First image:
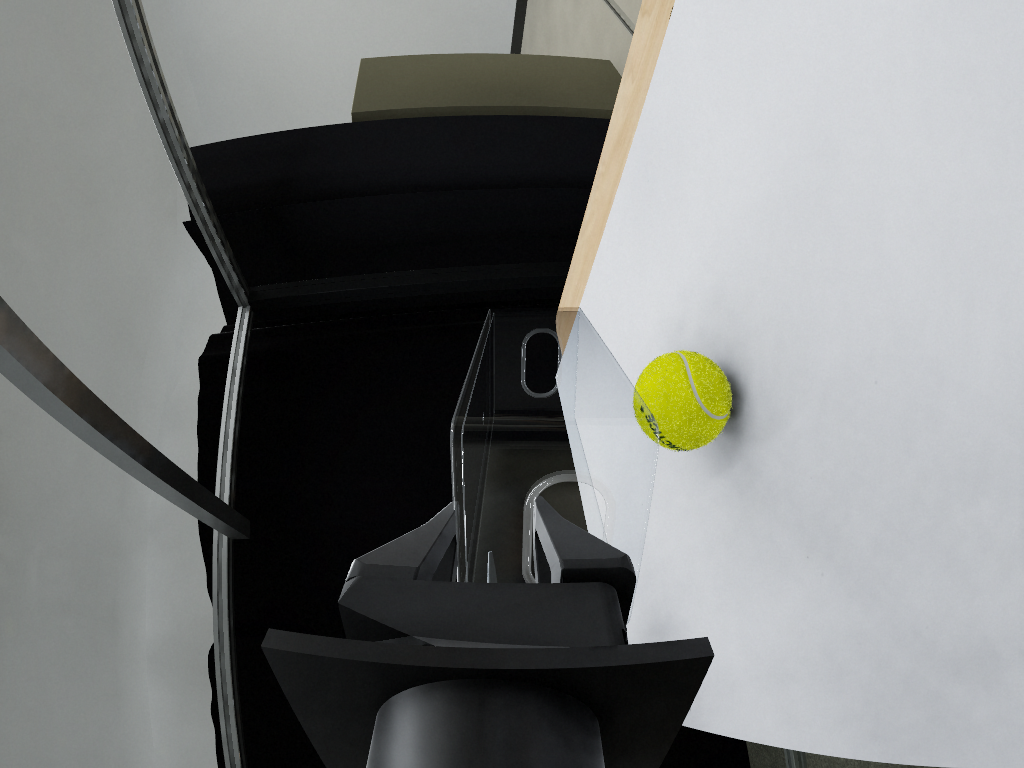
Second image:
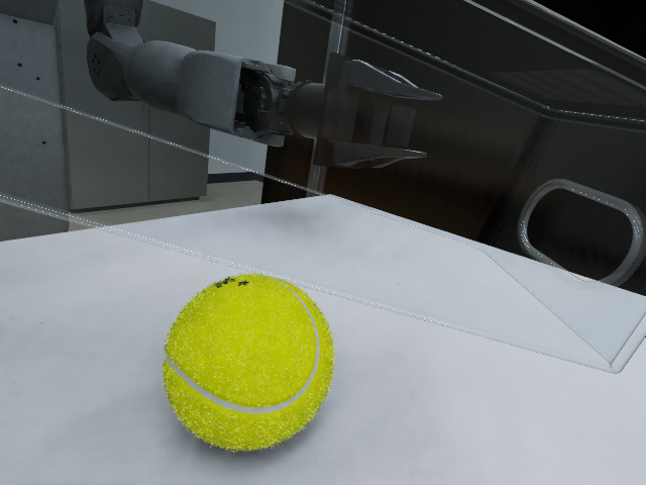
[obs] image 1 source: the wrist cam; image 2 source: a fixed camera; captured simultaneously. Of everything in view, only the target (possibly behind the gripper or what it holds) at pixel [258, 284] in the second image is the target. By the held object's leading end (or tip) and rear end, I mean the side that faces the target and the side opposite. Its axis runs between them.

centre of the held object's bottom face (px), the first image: (599, 420)
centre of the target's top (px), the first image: (638, 405)
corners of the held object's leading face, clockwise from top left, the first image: (579, 305), (662, 427), (628, 631), (574, 417)
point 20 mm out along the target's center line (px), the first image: (609, 408)
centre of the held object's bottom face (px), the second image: (239, 201)
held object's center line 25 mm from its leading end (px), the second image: (259, 132)
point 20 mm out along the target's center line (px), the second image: (264, 234)
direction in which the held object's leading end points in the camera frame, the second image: [-0.35, 0.87, 0.34]
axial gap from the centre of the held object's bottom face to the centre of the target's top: 30.0 mm
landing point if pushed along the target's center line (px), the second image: (232, 278)
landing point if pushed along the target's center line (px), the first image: (644, 415)
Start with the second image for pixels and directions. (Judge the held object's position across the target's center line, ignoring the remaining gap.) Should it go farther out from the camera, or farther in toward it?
Farther in toward the camera, 3.4 mm.
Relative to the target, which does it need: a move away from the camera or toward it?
toward
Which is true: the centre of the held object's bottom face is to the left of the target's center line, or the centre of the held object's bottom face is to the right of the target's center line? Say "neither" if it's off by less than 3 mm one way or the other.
left
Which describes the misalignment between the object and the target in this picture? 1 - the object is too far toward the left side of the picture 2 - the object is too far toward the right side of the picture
1
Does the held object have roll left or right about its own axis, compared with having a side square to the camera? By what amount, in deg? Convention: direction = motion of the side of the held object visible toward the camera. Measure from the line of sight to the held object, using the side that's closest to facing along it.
left, 2 degrees
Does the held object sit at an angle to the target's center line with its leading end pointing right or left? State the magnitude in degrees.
left, 11 degrees
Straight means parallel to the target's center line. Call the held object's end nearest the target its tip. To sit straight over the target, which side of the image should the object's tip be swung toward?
Right
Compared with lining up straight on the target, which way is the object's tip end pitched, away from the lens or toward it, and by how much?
Away from the lens, 3°
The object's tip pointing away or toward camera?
away
